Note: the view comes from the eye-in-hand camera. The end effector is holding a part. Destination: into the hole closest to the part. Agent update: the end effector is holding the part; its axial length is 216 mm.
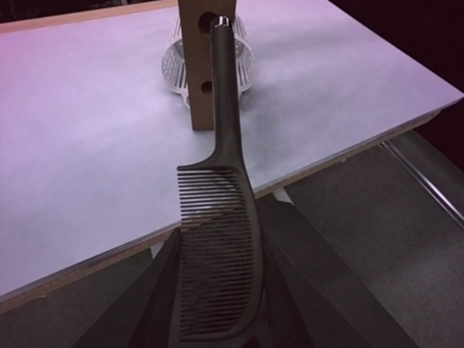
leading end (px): (221, 26)
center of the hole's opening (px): (210, 25)
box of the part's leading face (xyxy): [209, 14, 233, 37]
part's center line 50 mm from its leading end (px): (225, 83)
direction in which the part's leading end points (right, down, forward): [-0.06, -0.98, 0.19]
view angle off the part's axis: 41°
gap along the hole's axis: 20.3 mm
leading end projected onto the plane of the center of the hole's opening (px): (220, 13)
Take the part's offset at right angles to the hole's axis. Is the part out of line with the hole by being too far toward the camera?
Yes
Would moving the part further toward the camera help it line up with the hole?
No
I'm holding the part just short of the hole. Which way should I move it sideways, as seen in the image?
Left.
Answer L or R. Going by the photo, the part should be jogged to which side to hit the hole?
L
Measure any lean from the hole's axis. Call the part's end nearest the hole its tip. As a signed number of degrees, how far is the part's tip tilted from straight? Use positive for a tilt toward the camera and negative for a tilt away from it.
+16°
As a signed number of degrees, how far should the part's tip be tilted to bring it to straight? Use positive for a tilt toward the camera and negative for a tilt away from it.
-16°
